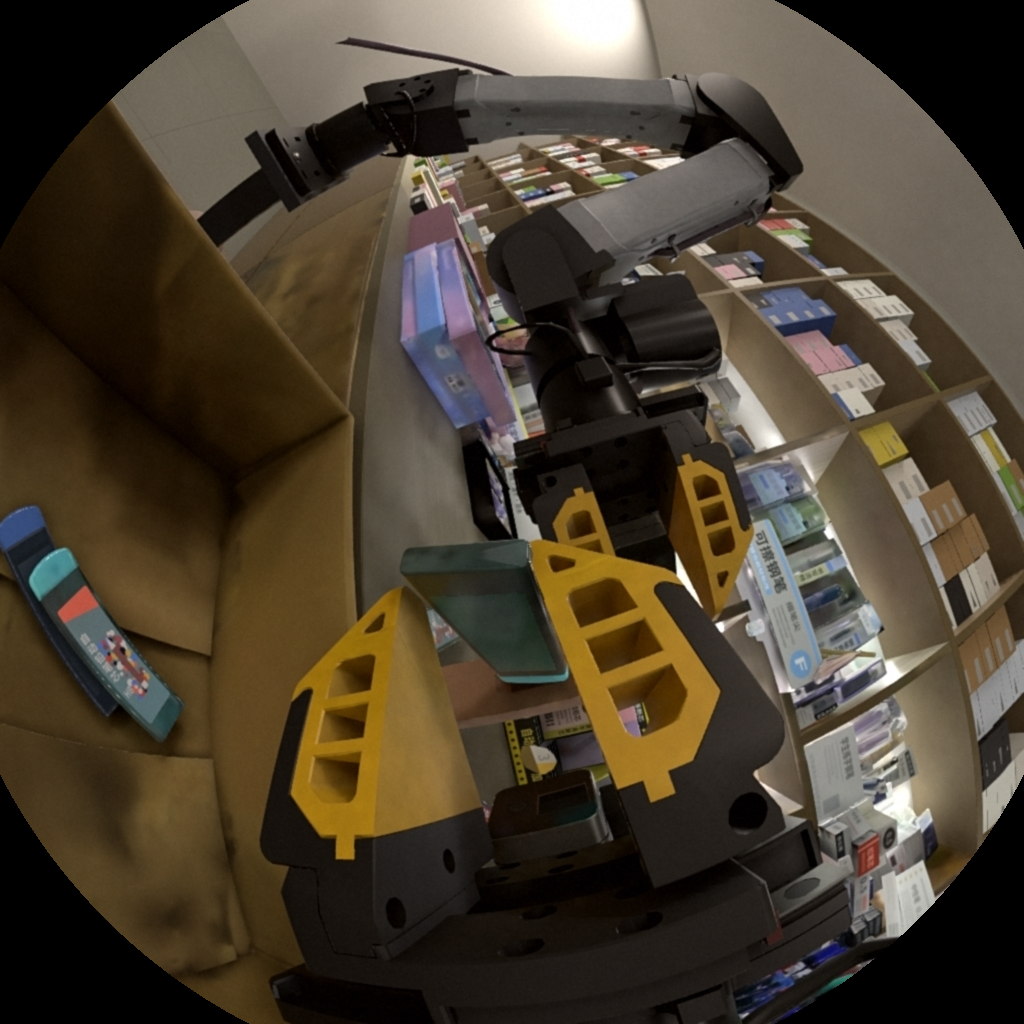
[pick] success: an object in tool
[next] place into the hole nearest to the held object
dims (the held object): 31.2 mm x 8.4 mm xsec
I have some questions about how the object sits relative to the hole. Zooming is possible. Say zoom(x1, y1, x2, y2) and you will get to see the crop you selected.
zoom(370, 500, 620, 750)
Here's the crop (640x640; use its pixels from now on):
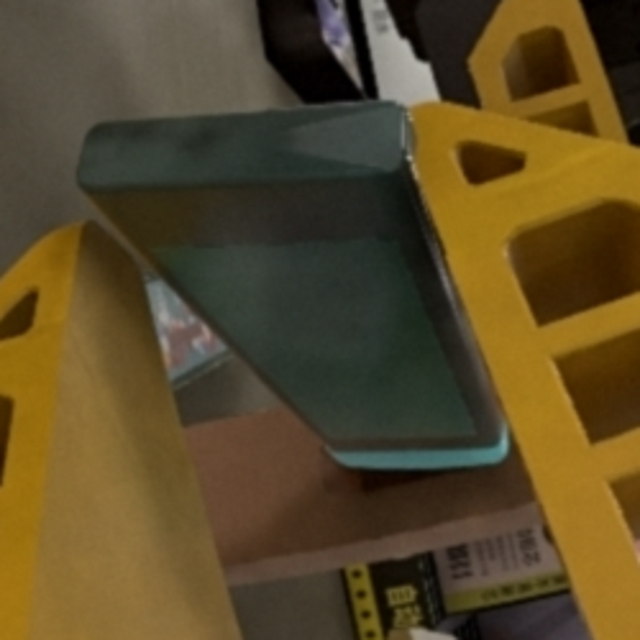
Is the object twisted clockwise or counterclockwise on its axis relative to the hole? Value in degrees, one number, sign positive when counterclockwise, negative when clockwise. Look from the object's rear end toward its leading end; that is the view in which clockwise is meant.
-11
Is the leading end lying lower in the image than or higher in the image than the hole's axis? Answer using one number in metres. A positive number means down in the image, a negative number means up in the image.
0.001
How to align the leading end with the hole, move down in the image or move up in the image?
up
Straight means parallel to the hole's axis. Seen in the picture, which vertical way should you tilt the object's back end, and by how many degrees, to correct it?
Down, 4°
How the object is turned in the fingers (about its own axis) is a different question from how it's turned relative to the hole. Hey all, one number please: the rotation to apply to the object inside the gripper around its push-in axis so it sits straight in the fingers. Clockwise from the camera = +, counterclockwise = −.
-16°
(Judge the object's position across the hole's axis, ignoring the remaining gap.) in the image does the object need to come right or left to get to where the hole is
left
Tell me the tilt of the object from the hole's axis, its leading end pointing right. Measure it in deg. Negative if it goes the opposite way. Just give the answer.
-6
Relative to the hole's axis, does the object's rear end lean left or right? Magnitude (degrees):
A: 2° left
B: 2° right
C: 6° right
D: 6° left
C
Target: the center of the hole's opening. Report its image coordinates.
[405, 452]
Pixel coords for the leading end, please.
[425, 448]
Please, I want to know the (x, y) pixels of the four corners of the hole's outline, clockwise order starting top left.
[316, 442], [485, 401], [498, 461], [325, 500]
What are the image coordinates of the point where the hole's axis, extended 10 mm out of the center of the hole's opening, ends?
[391, 444]
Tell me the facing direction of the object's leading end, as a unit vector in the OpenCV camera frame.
[0.20, 0.59, 0.78]
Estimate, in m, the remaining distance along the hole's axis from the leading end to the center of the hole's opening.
0.009 m
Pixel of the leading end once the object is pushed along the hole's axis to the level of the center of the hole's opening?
[436, 455]
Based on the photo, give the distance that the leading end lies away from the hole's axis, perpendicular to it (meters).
0.006 m
